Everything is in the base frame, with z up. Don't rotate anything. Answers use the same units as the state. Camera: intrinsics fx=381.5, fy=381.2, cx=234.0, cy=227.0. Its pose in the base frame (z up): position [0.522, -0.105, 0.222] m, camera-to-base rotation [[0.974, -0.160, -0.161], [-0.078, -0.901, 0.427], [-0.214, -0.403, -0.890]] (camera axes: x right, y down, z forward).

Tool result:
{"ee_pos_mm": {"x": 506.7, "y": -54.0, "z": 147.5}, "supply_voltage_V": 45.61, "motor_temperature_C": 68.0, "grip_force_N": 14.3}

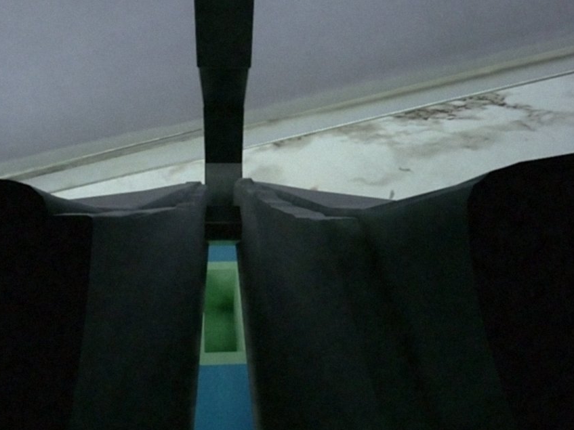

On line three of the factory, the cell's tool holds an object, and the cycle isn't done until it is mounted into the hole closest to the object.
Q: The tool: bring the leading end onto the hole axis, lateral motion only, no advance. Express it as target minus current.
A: {"x": -0.4, "y": 8.0, "z": -3.8}

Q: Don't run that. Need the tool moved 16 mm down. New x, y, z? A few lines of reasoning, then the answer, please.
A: Now at {"x": 506.7, "y": -54.0, "z": 147.5}
Move by {"x": 0.0, "y": 0.0, "z": -16.0}
x: 506.7 + 0.0 = 506.7
y: -54.0 + 0.0 = -54.0
z: 147.5 - 16.0 = 131.5
So: {"x": 506.7, "y": -54.0, "z": 131.5}
